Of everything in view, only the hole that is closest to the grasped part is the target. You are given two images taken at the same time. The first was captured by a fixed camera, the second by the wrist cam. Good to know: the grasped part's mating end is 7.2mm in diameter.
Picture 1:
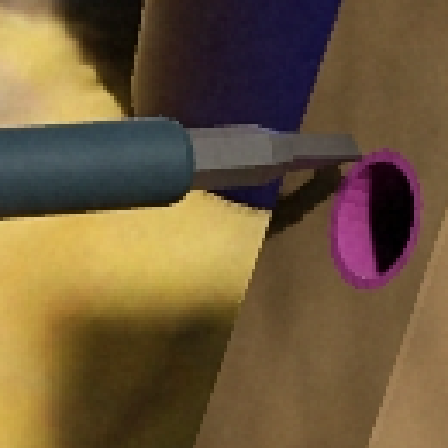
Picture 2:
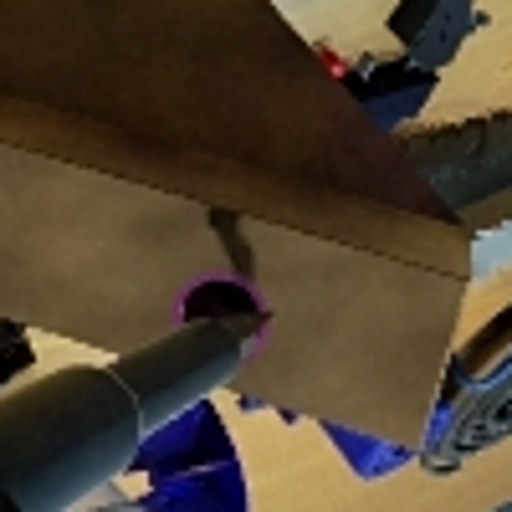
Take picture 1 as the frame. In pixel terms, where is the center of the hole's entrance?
(375, 219)

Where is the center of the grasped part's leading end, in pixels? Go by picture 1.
(356, 147)

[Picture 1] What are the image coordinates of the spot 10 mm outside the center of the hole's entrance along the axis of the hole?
(280, 199)

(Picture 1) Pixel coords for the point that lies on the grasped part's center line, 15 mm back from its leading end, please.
(200, 159)

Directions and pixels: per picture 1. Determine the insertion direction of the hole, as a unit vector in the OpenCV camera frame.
[0.77, 0.17, 0.61]

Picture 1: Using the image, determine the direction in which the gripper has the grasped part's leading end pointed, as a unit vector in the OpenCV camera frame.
[0.84, -0.05, 0.54]

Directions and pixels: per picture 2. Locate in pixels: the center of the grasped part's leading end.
(266, 318)

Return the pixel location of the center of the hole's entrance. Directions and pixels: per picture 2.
(220, 319)

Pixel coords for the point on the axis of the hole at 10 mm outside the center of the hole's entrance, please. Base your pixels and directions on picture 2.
(209, 347)

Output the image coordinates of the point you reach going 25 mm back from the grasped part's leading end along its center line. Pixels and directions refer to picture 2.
(184, 365)

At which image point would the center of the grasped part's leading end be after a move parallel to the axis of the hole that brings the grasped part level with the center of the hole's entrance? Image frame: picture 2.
(268, 312)

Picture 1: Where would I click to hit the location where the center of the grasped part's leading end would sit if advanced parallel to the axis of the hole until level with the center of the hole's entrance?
(376, 151)

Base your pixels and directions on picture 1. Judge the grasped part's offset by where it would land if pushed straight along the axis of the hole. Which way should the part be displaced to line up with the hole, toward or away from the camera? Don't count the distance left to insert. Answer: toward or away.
toward

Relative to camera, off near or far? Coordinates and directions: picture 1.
Far

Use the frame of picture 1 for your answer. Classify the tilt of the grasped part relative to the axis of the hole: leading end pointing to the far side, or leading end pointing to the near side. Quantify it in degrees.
4° to the near side

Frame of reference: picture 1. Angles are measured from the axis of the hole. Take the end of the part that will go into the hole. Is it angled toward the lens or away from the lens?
Toward the lens

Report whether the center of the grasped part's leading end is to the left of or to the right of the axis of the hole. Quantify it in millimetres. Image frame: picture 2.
4.8 mm right

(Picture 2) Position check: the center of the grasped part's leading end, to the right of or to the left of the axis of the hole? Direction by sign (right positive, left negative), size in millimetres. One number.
4.8
